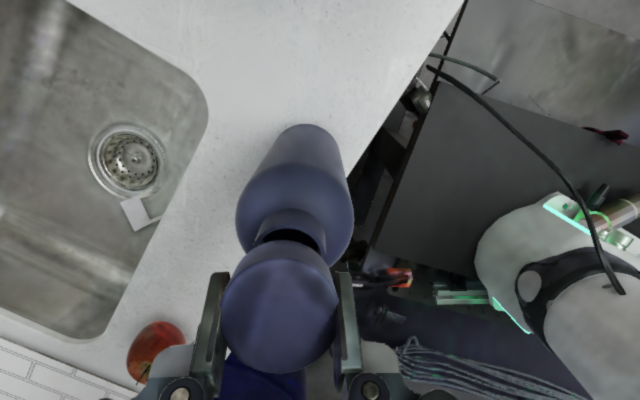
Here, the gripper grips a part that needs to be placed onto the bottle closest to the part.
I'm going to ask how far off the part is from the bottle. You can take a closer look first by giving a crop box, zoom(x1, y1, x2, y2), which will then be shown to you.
zoom(190, 180, 370, 360)
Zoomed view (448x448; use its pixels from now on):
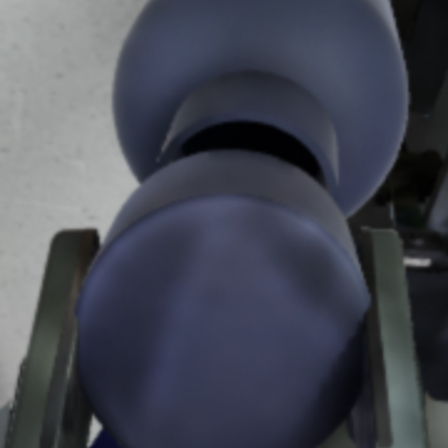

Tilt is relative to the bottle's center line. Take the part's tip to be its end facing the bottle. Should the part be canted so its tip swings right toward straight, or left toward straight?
Right

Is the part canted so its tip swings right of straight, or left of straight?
Left

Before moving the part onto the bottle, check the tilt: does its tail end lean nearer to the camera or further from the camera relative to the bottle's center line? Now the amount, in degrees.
13 degrees nearer
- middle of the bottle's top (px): [244, 196]
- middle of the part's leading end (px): [230, 269]
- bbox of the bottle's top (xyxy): [151, 111, 337, 275]
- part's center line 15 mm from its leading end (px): [227, 306]
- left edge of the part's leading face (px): [104, 251]
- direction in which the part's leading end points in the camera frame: [-0.07, -0.13, 0.99]
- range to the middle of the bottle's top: 17.7 cm
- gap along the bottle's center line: 2.49 cm
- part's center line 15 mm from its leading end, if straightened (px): [220, 325]
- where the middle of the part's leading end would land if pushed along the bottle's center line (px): [243, 197]
